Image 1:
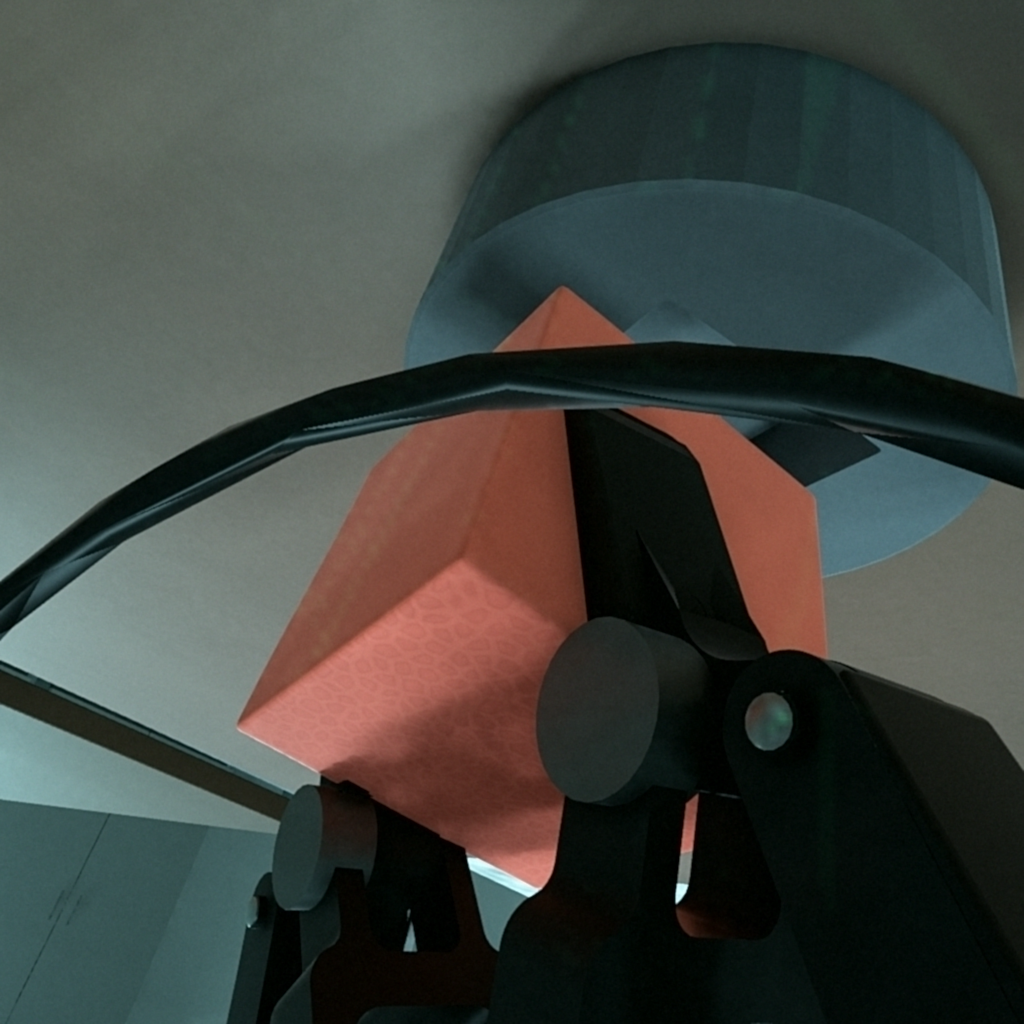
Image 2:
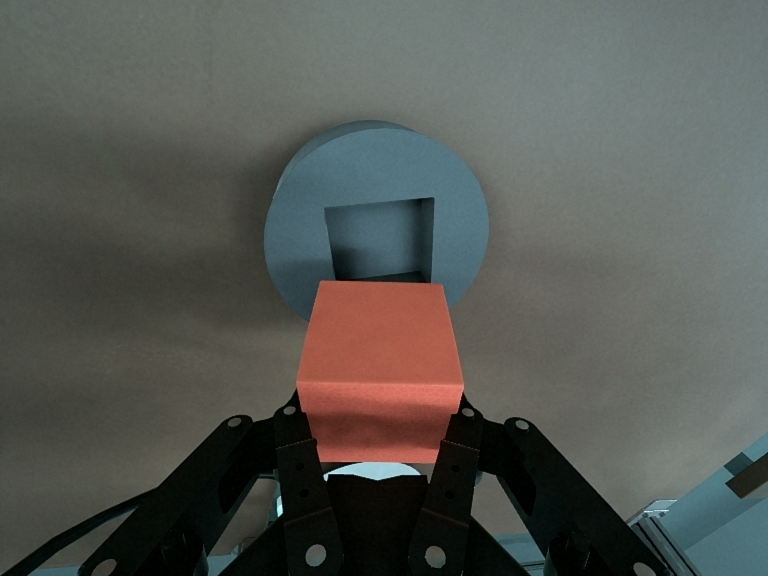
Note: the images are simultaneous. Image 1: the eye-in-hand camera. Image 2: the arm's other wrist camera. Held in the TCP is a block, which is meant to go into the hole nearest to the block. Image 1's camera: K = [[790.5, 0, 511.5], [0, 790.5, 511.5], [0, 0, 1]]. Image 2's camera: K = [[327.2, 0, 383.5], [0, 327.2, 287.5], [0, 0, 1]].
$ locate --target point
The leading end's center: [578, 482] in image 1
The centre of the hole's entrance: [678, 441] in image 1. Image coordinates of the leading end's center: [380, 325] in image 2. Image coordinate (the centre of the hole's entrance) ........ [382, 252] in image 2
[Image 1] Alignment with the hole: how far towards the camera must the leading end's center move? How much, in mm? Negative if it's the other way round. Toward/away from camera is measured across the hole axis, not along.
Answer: -22.0

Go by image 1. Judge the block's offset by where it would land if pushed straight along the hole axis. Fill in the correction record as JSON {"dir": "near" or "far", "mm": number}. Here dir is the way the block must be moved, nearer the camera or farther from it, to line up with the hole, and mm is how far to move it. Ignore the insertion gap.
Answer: {"dir": "far", "mm": 22.0}

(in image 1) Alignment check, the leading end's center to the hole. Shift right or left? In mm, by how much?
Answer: right, 18.8 mm

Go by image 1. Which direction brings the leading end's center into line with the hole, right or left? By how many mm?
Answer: right, 18.8 mm

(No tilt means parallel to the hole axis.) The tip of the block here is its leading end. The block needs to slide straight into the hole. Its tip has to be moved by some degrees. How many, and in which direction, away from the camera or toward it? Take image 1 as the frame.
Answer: 12 degrees, toward the camera.

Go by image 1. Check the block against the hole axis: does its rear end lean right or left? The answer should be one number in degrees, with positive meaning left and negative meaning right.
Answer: -1

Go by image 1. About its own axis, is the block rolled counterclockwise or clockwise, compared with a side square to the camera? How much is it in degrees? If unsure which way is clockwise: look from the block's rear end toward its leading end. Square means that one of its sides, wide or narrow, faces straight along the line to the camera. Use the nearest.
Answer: clockwise, 32 degrees

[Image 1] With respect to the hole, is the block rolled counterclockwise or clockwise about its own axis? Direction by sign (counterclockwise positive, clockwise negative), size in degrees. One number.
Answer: -3

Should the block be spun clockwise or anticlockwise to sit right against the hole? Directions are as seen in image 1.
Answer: anticlockwise
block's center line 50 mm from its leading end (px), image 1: [525, 708]
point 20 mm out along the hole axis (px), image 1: [667, 511]
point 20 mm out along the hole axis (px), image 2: [388, 268]
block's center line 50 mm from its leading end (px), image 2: [379, 406]
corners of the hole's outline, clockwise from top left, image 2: [322, 207], [434, 196], [430, 289], [336, 302]
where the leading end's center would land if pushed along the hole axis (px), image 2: [371, 293]
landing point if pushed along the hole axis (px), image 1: [607, 361]
